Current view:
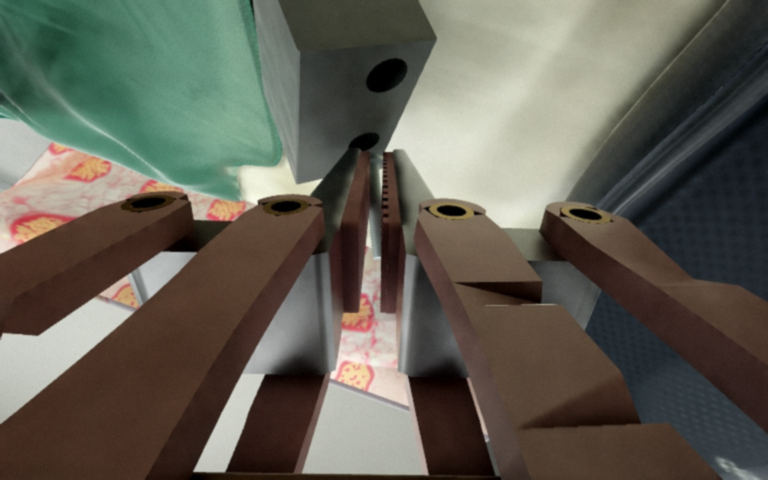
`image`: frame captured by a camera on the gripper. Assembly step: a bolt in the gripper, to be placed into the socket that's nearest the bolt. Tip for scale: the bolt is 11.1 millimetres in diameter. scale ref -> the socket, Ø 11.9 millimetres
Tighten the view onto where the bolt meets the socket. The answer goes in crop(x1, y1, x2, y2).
crop(290, 100, 460, 270)
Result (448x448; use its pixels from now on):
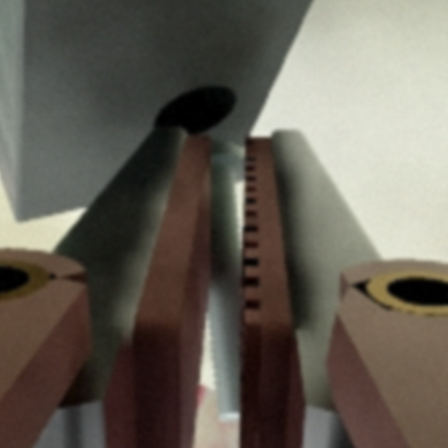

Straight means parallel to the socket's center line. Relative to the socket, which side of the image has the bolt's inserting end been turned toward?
Right

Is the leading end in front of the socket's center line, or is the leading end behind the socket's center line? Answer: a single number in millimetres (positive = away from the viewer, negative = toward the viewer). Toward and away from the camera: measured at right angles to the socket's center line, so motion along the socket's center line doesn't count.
2.4

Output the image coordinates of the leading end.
(209, 149)

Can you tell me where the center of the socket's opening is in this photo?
(195, 113)

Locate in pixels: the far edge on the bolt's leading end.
(215, 165)

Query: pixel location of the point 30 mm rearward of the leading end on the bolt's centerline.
(234, 361)

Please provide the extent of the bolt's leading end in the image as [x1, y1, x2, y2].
[173, 132, 245, 166]

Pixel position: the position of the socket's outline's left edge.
(154, 130)

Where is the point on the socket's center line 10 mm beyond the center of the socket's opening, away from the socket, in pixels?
(221, 177)

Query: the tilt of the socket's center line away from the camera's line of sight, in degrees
62°

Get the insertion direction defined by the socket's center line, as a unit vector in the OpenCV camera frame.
[-0.36, -0.91, 0.20]

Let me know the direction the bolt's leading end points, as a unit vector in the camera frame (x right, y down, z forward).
[-0.12, -0.97, 0.20]

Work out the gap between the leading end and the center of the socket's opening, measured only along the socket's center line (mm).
4.6 mm

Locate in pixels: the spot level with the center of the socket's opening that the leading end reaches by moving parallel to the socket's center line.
(197, 121)

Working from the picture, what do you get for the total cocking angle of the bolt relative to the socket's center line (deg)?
15°
